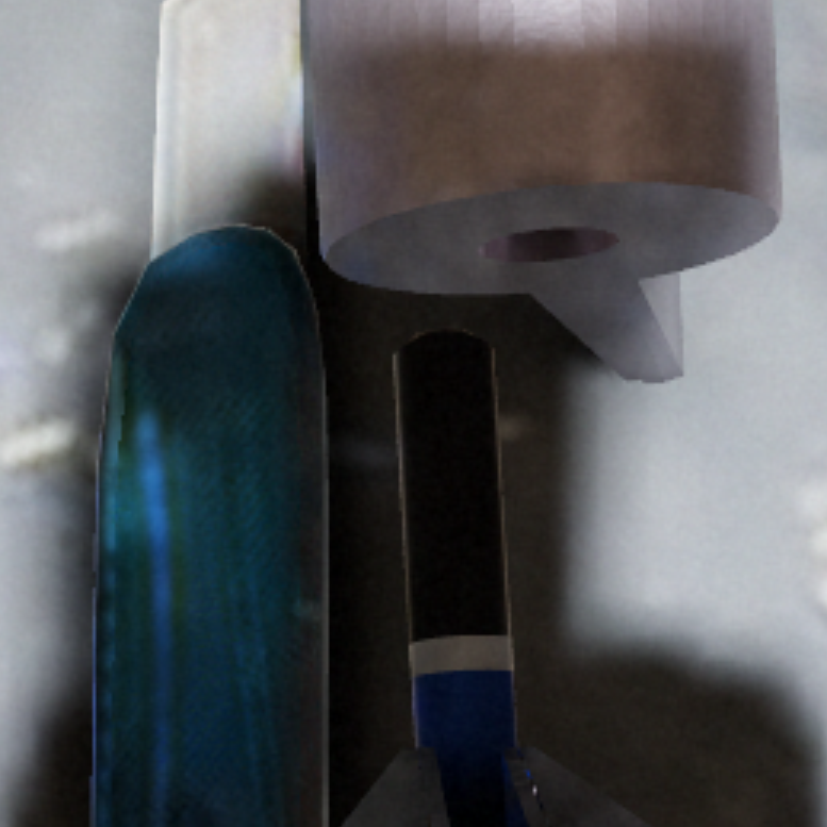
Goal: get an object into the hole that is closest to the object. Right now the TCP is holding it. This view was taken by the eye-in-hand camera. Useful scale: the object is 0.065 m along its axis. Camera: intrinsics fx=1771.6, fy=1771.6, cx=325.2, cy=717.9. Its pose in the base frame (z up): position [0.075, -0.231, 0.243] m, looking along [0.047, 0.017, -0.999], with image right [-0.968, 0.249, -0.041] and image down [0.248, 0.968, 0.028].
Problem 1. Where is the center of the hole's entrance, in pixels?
(548,245)
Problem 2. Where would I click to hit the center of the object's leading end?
(442,333)
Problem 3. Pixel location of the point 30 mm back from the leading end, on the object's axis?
(465,728)
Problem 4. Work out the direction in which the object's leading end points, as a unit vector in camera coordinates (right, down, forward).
[-0.05, -1.00, 0.08]
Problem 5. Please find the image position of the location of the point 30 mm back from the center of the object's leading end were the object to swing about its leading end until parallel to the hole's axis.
(463,729)
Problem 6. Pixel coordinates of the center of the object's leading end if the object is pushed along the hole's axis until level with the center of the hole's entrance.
(437,234)
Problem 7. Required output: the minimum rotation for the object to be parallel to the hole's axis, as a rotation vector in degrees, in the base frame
[-6, 1, 0]
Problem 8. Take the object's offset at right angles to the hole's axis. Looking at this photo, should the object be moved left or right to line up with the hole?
It should be moved right.
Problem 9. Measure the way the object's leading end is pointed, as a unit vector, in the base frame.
[-0.19, -0.98, -0.10]
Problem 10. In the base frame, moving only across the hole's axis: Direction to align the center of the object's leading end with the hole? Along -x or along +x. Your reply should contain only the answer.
-x
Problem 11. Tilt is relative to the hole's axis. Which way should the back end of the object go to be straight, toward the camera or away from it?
Away from the camera, by 5.8°.
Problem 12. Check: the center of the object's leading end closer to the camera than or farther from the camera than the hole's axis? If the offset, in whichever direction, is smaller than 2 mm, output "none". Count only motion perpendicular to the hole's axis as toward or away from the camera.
Closer
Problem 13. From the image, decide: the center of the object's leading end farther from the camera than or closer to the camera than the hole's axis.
Closer
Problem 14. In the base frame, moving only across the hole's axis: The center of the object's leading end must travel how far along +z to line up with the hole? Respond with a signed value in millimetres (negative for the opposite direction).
-5.9
